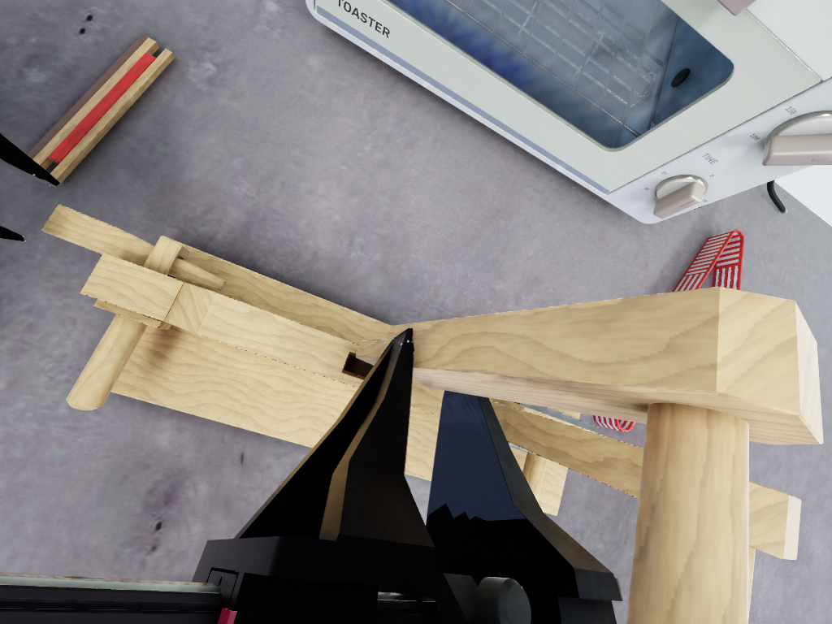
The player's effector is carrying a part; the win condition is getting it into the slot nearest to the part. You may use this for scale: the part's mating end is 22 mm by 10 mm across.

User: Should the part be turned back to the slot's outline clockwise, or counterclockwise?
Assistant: counterclockwise
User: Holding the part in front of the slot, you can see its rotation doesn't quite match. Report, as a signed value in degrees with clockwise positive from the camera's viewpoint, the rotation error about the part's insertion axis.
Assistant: +3 degrees
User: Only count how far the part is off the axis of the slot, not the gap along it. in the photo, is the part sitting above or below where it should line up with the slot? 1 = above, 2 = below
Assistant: 1
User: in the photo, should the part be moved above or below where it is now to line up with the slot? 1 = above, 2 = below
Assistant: 2
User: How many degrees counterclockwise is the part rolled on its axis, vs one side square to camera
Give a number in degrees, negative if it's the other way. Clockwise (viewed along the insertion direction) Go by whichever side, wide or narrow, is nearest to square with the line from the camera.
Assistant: -20
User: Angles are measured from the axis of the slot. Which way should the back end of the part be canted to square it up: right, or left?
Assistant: It should be canted left.
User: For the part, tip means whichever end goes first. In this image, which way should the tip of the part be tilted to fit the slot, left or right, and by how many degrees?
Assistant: Right, 16 degrees
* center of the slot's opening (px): x=366, y=369
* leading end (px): x=375, y=356
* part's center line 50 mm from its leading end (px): x=429, y=358
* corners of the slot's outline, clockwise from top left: x=349, y=352, x=389, y=366, x=382, y=385, x=342, y=372
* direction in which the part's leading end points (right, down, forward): [-0.55, 0.09, 0.83]
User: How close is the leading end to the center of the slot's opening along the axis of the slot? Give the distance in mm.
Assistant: Unclear when looking along the axis: roughly 0 to 15 mm. A side view would help.
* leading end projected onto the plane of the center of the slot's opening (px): x=373, y=355
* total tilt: 16 degrees
